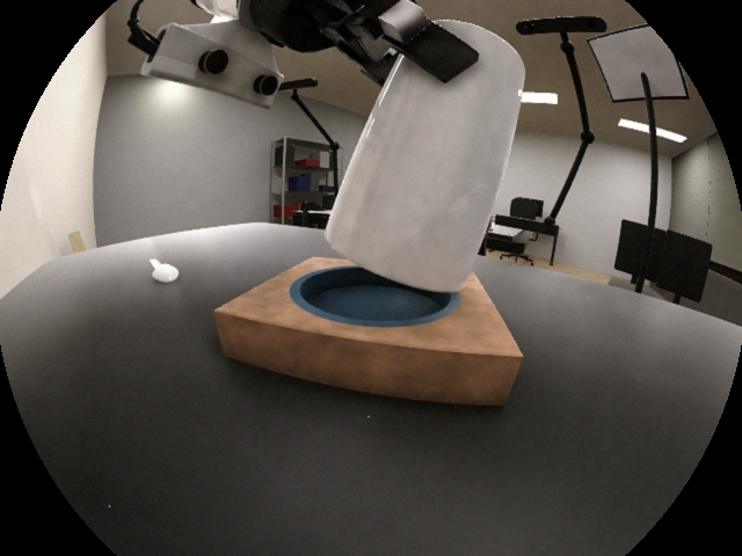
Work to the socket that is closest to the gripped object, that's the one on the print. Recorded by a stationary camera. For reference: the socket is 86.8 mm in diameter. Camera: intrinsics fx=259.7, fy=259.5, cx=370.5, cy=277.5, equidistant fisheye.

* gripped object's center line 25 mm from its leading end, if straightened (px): [398, 212]
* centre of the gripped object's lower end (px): [395, 256]
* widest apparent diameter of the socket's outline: 151 px
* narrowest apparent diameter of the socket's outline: 53 px
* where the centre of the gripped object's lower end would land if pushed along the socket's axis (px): [393, 286]
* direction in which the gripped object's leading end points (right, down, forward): [-0.32, 0.88, 0.35]

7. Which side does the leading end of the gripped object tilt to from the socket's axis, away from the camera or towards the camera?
away
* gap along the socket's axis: 18 mm

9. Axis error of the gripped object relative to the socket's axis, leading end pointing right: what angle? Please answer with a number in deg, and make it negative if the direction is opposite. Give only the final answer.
-16

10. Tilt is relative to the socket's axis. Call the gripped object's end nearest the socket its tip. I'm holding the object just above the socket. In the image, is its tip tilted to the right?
No

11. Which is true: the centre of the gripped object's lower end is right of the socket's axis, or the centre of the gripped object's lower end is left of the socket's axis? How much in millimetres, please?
10 mm right

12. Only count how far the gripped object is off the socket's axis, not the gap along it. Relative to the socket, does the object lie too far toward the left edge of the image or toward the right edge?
It lies too far toward the right edge.
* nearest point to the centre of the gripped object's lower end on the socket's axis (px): [377, 256]
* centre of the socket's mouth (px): [375, 287]
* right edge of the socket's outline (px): [449, 291]

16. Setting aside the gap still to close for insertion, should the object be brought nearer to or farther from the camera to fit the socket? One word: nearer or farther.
nearer

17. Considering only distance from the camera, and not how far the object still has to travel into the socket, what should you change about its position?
Move it closer to the camera
